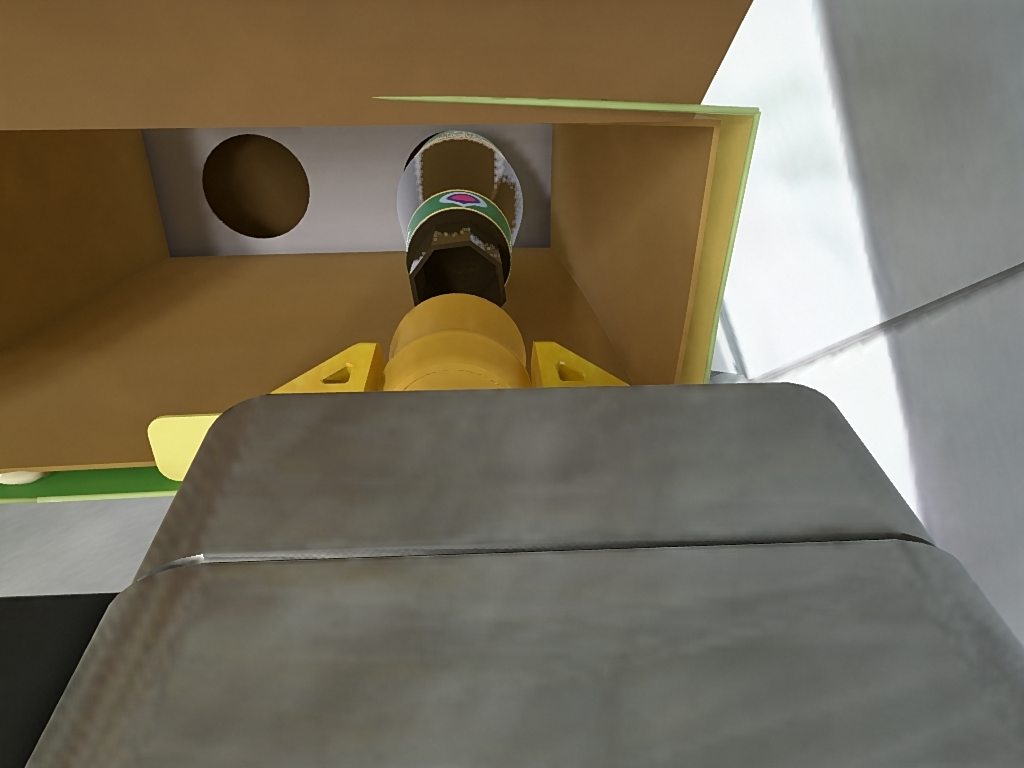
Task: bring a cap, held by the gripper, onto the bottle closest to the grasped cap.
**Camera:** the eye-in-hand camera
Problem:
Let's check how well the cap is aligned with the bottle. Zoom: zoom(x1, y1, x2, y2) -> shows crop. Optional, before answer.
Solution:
zoom(300, 140, 560, 400)
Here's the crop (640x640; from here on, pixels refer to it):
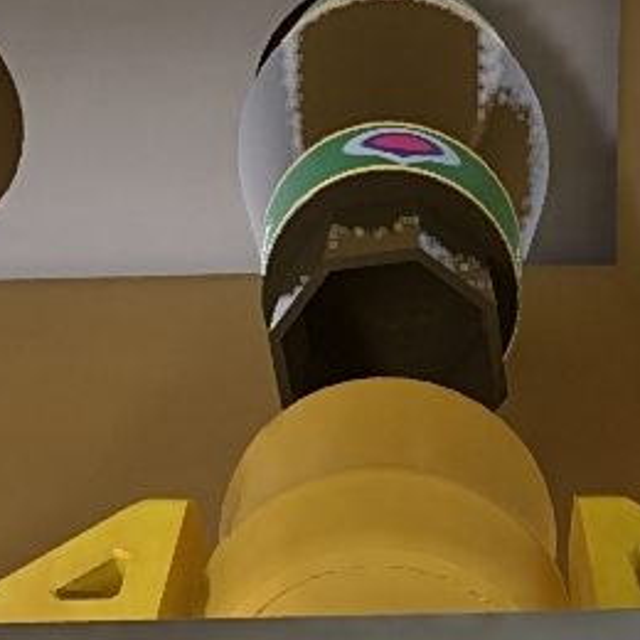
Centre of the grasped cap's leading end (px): (389, 532)
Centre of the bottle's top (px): (389, 365)
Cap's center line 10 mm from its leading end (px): (387, 576)
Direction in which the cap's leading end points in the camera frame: [-0.05, -0.47, 0.88]
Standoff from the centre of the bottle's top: 26.1 mm
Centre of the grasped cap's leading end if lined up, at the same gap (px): (387, 439)
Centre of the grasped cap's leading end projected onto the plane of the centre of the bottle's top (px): (391, 448)

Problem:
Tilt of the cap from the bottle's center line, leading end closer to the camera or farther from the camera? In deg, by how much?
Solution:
3 degrees closer

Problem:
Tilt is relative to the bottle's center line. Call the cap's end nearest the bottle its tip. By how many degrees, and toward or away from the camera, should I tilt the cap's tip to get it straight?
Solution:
3 degrees, away from the camera.

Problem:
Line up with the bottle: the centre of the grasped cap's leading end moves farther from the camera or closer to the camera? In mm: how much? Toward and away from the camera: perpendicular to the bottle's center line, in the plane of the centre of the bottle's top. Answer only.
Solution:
10.0 mm closer

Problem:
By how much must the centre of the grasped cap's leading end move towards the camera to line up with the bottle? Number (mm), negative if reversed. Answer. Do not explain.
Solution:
+10.0
